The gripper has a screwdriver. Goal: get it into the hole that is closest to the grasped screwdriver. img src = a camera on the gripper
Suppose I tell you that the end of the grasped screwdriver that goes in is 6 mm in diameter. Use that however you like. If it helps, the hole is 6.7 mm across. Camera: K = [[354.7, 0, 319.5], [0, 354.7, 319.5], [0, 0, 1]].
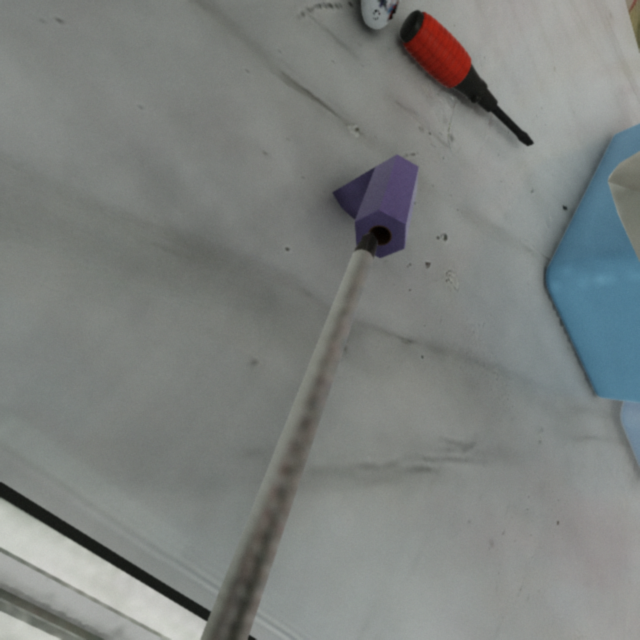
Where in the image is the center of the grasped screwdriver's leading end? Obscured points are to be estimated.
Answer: x=371, y=233
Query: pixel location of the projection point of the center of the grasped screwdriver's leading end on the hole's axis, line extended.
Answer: x=377, y=244
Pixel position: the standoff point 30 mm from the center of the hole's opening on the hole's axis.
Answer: x=360, y=303
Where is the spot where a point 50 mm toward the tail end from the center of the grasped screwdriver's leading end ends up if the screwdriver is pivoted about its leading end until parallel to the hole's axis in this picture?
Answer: x=327, y=372
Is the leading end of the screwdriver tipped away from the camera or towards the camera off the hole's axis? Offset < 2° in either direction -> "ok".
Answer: ok
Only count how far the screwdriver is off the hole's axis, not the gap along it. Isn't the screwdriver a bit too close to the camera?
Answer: Yes
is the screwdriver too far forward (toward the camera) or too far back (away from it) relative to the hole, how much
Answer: too far forward, 3 mm
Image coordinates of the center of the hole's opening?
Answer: x=379, y=235
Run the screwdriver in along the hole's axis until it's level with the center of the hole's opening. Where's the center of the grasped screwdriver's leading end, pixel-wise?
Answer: x=374, y=224
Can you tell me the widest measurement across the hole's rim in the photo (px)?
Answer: 21 px
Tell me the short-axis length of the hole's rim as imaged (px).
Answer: 18 px
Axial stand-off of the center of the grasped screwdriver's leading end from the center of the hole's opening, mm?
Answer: 5 mm
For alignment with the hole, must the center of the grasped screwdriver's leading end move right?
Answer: yes
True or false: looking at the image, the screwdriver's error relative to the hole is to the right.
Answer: False
